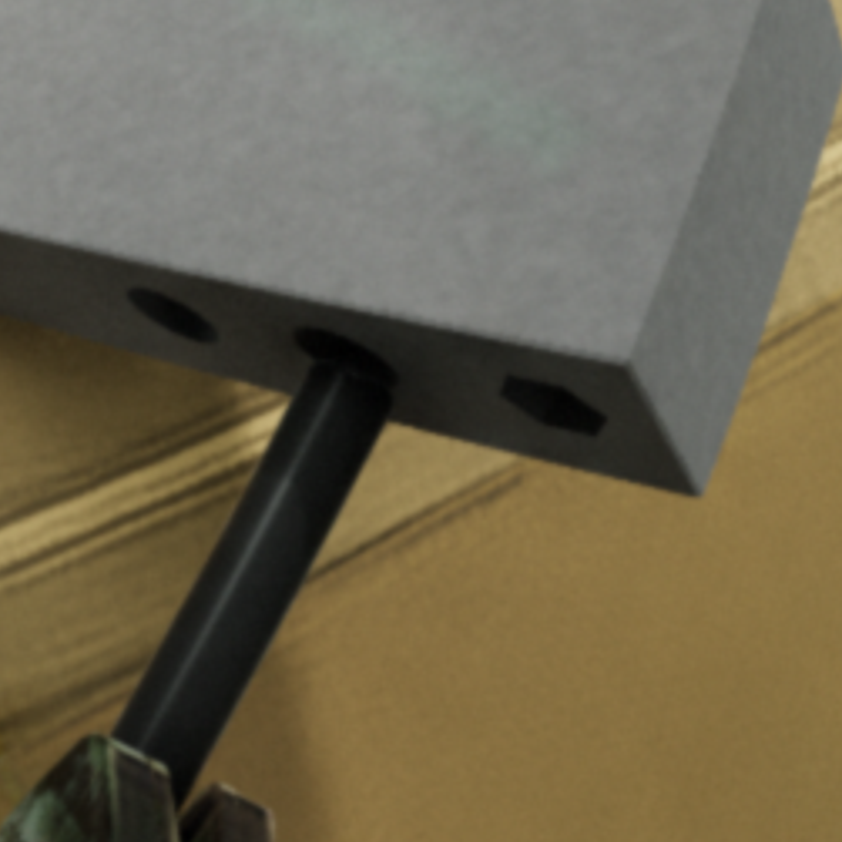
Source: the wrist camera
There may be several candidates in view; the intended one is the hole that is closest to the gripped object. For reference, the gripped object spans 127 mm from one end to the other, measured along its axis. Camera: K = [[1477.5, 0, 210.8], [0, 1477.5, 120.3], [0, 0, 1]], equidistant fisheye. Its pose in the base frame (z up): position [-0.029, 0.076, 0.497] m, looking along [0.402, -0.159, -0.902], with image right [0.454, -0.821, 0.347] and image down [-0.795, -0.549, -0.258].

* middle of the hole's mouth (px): (345, 358)
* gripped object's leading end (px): (357, 375)
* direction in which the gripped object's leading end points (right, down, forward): [0.47, -0.81, 0.34]
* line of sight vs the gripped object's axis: 76°

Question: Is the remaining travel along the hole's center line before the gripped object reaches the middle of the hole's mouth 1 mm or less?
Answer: yes
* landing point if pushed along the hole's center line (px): (360, 370)
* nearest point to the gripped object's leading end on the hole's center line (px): (343, 363)

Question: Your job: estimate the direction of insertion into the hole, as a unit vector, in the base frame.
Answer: [1.00, 0.00, 0.00]

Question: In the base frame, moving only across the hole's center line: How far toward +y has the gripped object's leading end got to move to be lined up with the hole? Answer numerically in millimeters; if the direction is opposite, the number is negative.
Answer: 2.5

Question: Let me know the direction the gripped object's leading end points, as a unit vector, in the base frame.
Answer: [1.00, 0.01, 0.06]

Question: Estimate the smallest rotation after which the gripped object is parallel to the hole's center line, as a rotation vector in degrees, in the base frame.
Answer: [0, 4, 0]
